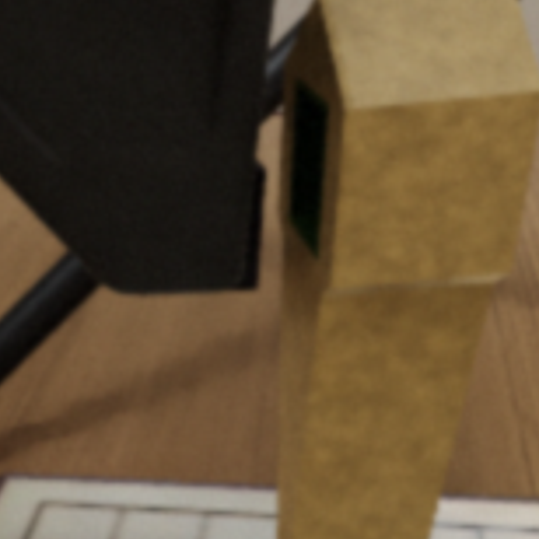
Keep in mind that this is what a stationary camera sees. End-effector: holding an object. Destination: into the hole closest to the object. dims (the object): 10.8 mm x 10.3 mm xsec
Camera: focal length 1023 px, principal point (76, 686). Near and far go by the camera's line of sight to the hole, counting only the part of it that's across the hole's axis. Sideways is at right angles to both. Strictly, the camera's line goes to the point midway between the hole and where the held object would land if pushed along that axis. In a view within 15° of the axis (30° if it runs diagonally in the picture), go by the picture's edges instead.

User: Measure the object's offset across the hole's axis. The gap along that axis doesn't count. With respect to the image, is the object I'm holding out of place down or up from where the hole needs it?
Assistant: down
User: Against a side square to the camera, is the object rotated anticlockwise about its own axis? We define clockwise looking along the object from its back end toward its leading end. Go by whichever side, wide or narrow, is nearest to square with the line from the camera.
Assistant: no
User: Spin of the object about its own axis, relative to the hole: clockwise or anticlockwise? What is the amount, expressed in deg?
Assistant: 0 deg
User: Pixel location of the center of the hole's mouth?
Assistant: (306, 167)
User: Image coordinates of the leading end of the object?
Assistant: (252, 215)
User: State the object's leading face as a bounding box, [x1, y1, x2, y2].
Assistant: [239, 141, 267, 290]
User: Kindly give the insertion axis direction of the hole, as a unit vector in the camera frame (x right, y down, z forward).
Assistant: [1.00, -0.09, -0.01]
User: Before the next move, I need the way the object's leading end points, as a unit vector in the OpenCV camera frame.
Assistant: [1.00, -0.06, 0.01]
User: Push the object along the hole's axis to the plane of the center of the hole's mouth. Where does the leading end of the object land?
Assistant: (298, 210)
